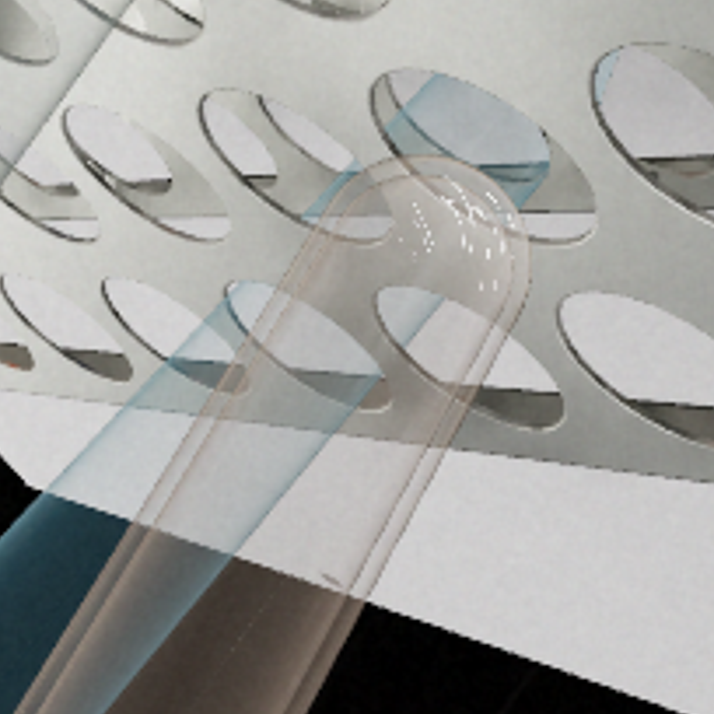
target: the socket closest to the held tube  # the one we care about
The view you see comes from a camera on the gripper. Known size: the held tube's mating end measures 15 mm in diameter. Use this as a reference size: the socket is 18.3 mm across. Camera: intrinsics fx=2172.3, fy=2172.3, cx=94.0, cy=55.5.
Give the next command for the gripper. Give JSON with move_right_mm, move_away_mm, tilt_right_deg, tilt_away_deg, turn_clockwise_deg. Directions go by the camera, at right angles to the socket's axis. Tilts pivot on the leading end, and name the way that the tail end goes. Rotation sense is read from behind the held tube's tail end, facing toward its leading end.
{"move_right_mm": -0.1, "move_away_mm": 0.7, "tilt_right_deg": -3, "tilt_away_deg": 8, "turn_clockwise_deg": 0}
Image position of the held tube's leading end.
(466, 184)
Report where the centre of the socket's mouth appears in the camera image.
(480, 158)
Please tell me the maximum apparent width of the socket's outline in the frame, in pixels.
259 px
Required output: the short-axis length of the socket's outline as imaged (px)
117 px
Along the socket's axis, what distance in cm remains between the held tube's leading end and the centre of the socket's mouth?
0.3 cm
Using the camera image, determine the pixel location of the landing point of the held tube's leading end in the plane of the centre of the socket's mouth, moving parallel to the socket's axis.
(484, 156)
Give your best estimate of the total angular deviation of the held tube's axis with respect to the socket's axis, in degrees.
8 degrees
